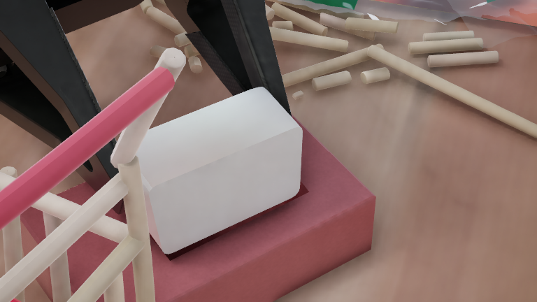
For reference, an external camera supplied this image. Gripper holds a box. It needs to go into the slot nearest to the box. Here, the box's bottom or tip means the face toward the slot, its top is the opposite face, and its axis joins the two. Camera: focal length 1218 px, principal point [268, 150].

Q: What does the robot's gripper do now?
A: Twist the box 2.8° counterclockwise, as seen from its top. Shift the box 2.7 mm right and 4.2 mm away from the camera. Then slide it straight in.
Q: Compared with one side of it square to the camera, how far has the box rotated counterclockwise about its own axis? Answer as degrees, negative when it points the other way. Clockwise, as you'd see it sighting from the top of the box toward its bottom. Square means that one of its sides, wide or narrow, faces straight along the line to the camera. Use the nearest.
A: +28.3
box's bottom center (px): [213, 203]
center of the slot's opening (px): [222, 201]
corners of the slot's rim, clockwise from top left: [131, 213], [269, 148], [311, 191], [170, 260]
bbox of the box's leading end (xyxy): [130, 155, 295, 256]
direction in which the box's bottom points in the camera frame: [-0.01, 0.71, 0.70]
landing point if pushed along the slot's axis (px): [213, 211]
